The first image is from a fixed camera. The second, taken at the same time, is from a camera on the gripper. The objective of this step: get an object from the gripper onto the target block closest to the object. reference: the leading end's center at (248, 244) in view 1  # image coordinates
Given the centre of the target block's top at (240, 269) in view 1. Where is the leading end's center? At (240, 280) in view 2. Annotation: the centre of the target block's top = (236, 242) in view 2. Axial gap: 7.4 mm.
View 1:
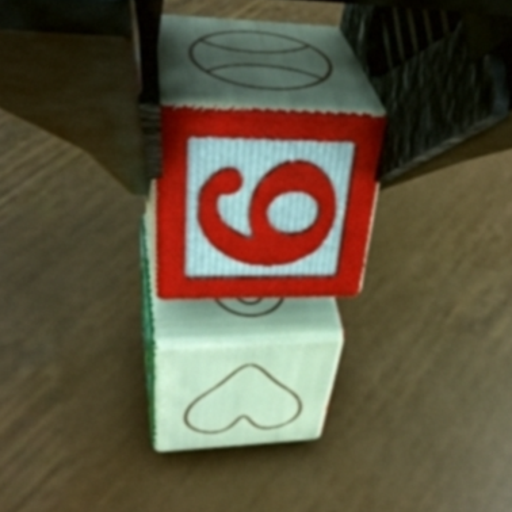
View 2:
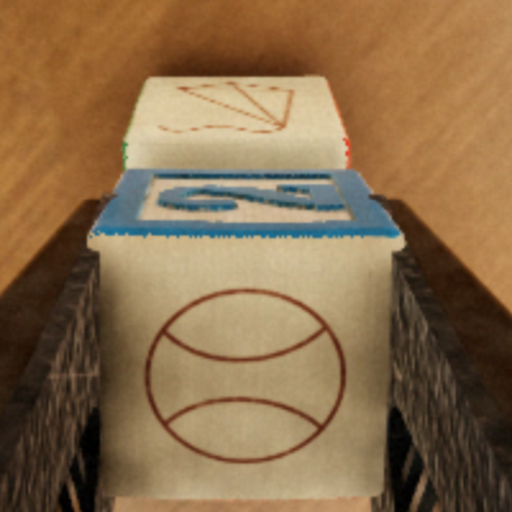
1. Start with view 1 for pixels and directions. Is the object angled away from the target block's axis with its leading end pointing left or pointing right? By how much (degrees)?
Right, 1°

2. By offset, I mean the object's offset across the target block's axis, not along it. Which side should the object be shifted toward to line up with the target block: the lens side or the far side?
the far side

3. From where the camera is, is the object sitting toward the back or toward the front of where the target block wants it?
front

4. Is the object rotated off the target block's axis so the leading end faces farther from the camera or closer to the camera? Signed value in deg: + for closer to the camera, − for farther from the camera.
10

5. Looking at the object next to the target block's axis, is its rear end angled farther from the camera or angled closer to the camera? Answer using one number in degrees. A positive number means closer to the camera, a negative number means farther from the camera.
-10

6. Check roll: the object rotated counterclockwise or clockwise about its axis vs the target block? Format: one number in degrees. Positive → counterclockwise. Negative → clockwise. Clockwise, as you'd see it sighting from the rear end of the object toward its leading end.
-1
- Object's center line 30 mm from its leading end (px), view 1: (261, 60)
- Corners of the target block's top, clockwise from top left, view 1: (140, 208), (314, 207), (347, 335), (151, 345)
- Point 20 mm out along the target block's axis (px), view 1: (250, 174)
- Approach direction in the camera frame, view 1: [-0.20, 0.64, 0.75]
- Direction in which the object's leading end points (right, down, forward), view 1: [-0.16, 0.77, 0.62]
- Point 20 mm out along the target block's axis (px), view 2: (237, 320)
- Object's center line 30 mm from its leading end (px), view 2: (245, 379)
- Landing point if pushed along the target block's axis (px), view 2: (240, 253)
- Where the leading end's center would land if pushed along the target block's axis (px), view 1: (244, 277)

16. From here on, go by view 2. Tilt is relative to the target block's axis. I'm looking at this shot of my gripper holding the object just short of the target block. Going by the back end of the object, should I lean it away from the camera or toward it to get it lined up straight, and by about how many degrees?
Away from the camera, 10°

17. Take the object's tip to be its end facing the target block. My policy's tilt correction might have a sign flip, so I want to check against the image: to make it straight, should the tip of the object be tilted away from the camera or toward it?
The tip should be tilted toward the camera.
